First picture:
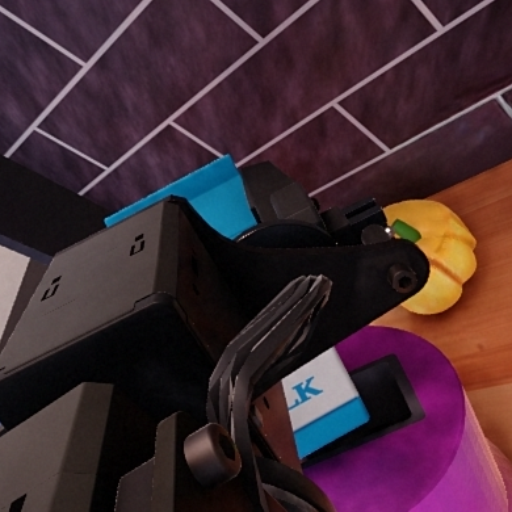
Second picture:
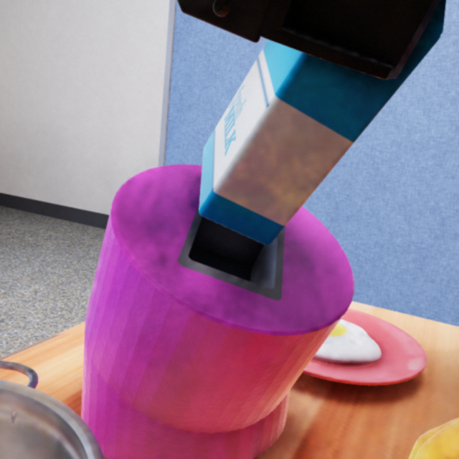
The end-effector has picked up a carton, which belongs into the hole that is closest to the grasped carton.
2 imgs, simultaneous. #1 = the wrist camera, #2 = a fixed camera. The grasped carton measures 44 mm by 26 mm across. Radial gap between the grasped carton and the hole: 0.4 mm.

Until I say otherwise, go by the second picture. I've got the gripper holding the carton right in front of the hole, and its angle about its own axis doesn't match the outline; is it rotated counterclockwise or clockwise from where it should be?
It's rotated 9.4° counterclockwise from where it should be.
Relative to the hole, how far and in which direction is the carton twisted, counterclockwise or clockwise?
It's twisted 9.4° counterclockwise.
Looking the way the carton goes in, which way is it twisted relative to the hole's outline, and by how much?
Counterclockwise, 9.4°
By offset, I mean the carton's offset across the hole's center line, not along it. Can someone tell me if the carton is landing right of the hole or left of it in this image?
It's landing left of it.
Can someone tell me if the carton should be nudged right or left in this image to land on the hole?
It should be nudged right.
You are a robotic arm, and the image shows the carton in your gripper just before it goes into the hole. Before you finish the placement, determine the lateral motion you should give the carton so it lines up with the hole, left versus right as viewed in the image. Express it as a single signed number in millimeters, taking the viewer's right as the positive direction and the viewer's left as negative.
+7.4 mm
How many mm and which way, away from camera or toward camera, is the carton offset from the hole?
12.6 mm away from the camera.
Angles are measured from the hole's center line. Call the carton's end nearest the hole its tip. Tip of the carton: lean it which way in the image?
Right
